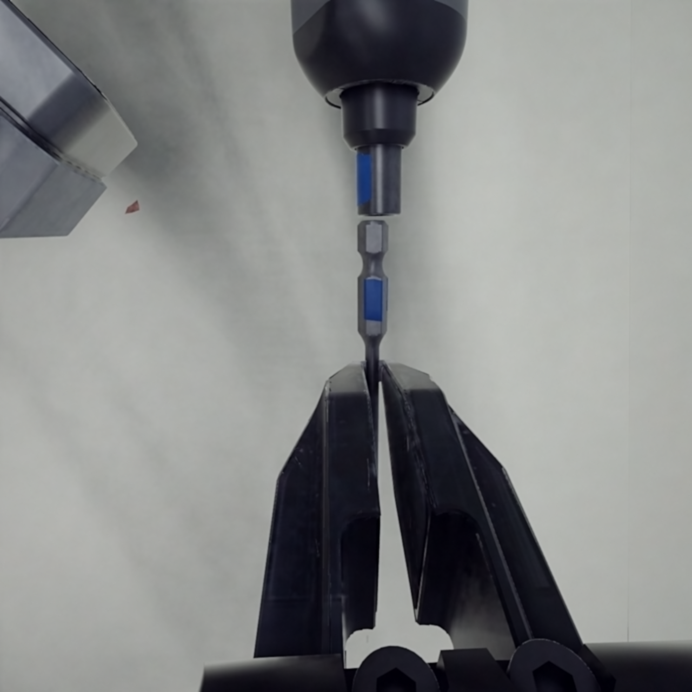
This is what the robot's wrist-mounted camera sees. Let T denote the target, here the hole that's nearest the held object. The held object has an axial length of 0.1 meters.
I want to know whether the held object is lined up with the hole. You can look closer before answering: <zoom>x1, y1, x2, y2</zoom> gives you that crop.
<zoom>300, 180, 450, 330</zoom>
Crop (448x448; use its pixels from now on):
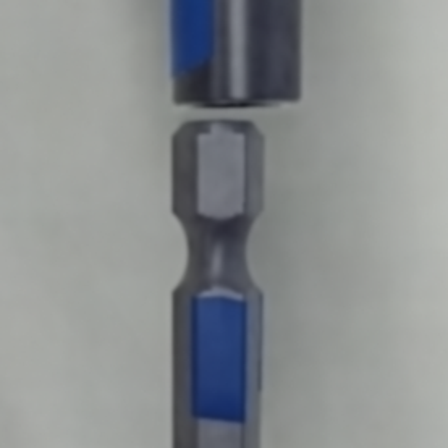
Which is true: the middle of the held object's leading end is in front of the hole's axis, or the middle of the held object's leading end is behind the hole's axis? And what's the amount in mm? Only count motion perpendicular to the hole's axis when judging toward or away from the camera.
Hard to tell from this view: somewhere between 11.0 mm in front and 9.0 mm behind. I'd look again from closer, or from another side.
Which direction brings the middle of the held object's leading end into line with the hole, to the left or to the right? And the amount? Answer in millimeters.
1.4 mm right
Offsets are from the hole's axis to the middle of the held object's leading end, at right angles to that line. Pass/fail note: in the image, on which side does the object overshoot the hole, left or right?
Left
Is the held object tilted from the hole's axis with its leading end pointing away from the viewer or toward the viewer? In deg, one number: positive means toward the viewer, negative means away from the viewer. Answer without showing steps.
-1
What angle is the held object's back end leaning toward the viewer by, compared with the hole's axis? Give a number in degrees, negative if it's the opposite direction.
1
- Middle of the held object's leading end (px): (217, 120)
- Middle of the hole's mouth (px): (236, 106)
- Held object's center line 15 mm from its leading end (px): (216, 320)
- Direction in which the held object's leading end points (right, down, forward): [-0.01, -0.97, -0.24]
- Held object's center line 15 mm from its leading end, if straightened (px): (218, 320)
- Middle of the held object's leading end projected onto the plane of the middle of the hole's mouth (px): (217, 105)
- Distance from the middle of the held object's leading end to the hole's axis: 4.0 mm
